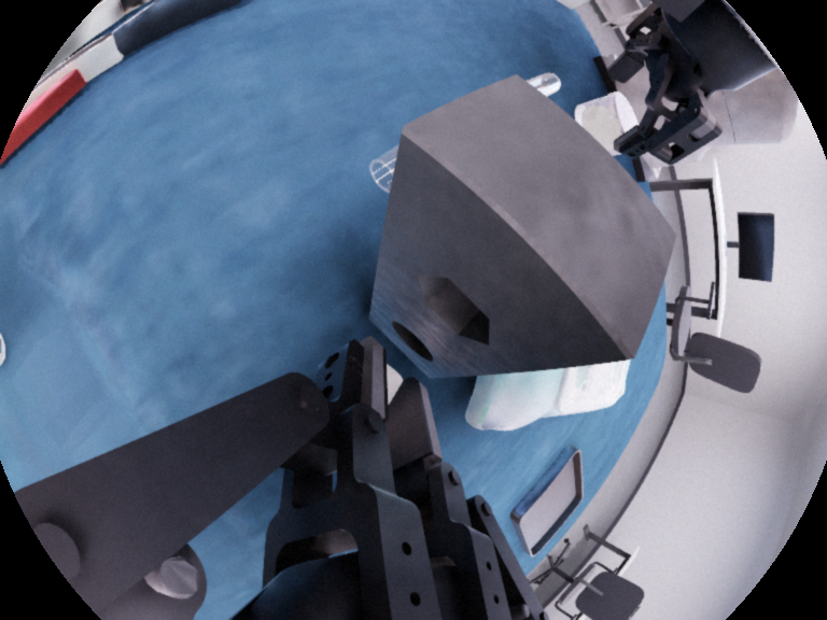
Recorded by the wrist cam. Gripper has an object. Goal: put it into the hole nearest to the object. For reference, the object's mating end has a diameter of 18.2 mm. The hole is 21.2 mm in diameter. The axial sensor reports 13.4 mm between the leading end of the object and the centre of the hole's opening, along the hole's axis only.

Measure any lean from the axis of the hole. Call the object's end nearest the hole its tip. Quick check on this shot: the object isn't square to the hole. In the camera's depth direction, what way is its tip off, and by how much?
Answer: Away from the camera, 6°

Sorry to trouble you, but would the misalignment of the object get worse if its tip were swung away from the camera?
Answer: Yes
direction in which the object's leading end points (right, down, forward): [0.56, -0.73, 0.39]

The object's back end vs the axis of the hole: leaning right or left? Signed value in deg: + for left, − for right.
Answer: -8
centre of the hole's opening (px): (412,341)
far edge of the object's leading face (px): (383,371)

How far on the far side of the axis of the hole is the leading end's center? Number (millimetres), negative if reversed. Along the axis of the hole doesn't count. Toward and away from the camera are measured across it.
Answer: 4.3
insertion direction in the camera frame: [0.68, -0.68, 0.28]
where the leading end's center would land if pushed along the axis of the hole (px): (410,343)
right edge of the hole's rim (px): (432,361)
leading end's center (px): (386,368)
